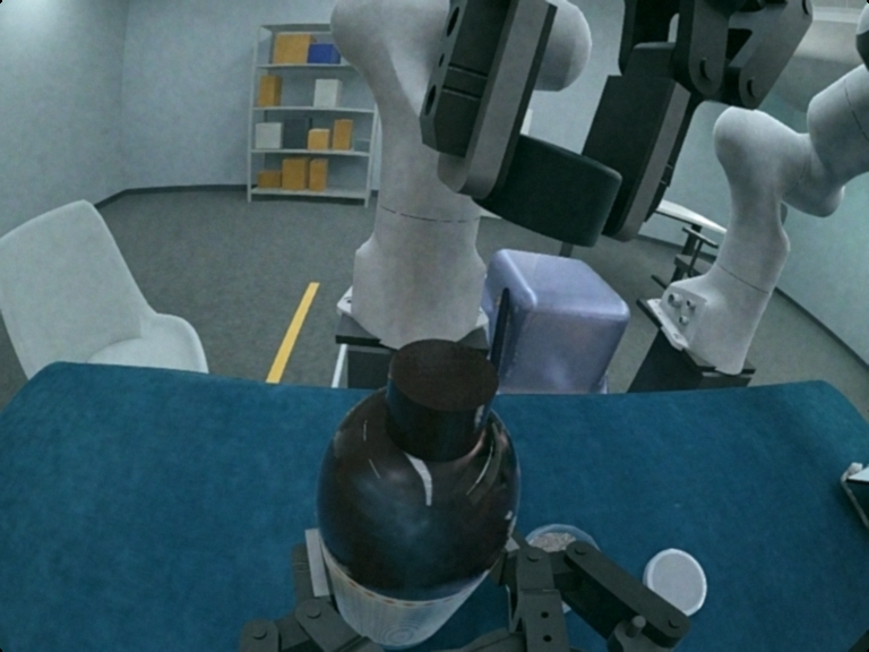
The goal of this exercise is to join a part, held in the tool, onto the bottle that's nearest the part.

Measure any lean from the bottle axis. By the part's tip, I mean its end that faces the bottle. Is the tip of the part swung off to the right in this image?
No.
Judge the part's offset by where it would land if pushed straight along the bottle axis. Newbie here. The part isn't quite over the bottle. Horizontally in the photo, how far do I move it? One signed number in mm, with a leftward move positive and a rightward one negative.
+11 mm
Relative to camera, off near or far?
Far
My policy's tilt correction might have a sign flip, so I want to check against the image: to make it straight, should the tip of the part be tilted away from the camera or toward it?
The tip should be tilted away from the camera.
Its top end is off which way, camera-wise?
Away from the camera.
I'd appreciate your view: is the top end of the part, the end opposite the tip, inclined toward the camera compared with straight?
No
